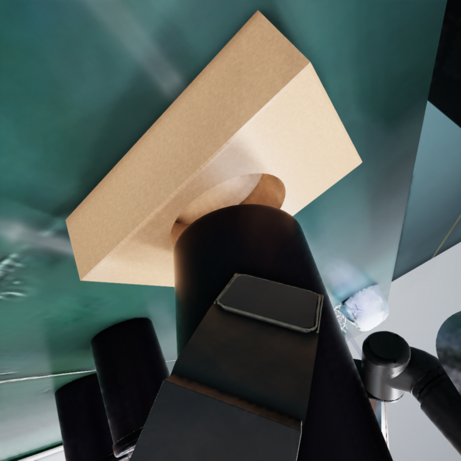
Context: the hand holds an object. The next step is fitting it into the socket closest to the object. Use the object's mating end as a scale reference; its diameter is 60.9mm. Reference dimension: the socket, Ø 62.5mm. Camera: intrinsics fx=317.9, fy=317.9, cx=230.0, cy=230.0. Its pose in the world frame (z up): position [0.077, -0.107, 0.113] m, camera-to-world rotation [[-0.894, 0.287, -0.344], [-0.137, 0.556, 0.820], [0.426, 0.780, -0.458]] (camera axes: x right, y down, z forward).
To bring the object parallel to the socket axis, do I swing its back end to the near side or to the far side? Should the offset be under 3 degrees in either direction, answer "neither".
Far side

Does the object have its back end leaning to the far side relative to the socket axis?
No

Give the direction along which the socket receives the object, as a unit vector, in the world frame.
[0.00, 0.00, -1.00]

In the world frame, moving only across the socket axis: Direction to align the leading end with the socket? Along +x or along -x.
-x

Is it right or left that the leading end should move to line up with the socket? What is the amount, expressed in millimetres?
Right, 3.4 mm

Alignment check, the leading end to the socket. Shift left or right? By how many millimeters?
Right, 3.4 mm

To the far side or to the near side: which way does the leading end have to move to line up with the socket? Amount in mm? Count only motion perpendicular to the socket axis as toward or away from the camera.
Far side, 1.5 mm

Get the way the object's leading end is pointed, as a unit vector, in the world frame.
[-0.31, 0.13, -0.94]
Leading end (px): [239, 249]
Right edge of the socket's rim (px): [285, 189]
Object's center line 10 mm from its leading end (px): [242, 267]
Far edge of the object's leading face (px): [253, 280]
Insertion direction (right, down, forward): [-0.43, -0.78, 0.46]
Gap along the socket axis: 17.3 mm
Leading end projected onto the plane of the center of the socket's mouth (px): [223, 221]
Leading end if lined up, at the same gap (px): [245, 247]
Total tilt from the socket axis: 19.4 degrees
